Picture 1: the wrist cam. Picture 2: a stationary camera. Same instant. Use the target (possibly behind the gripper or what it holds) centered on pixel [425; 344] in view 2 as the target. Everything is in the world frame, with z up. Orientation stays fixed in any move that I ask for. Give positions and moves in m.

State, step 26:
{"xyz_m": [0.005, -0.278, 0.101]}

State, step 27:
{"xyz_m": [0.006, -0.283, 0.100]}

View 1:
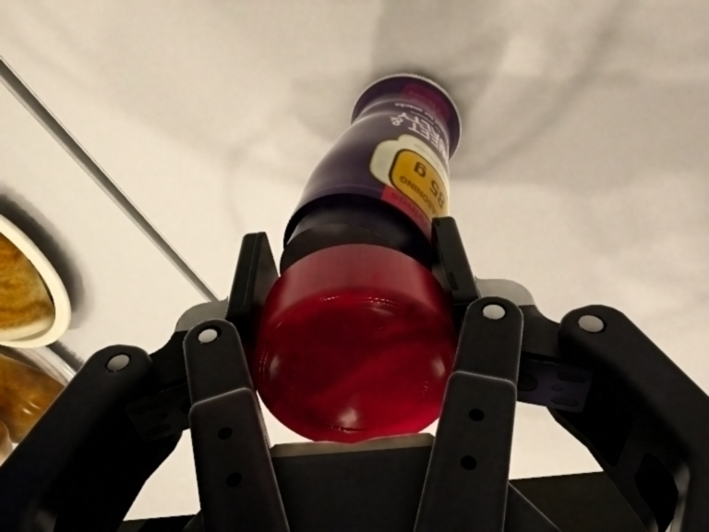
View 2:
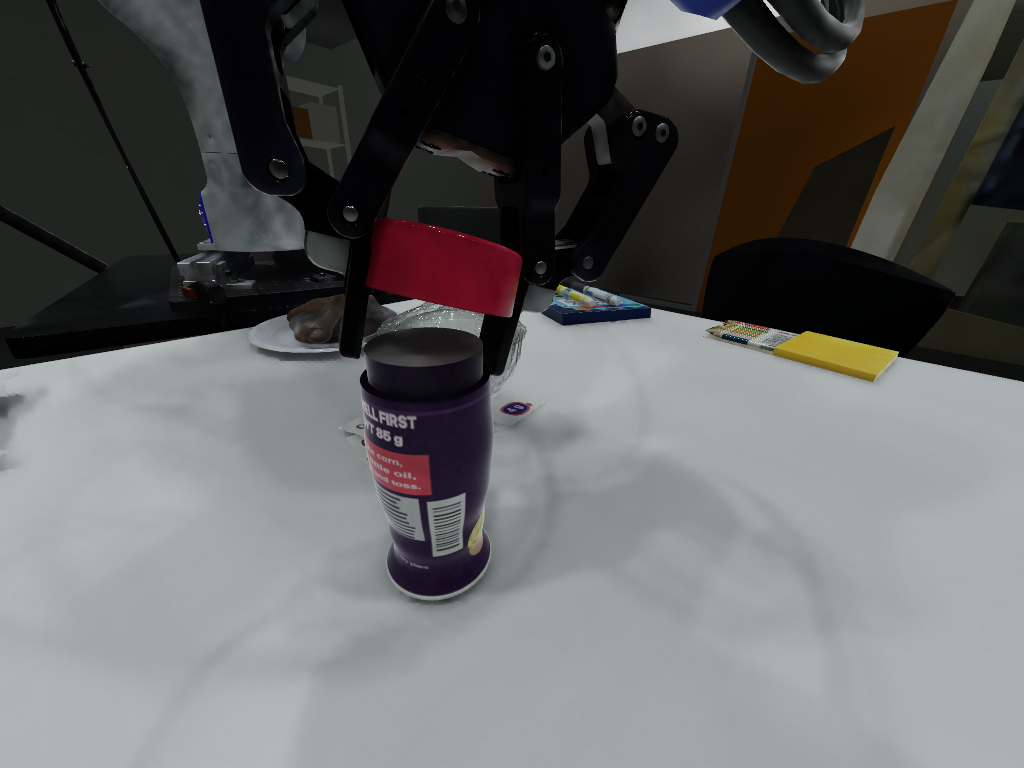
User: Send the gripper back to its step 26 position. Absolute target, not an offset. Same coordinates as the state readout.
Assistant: [0.005, -0.278, 0.101]

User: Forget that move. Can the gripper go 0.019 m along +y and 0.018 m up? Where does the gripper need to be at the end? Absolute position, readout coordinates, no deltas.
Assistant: [0.006, -0.264, 0.118]

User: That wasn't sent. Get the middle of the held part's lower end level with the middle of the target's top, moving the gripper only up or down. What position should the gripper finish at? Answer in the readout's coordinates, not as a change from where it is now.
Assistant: [0.006, -0.283, 0.084]
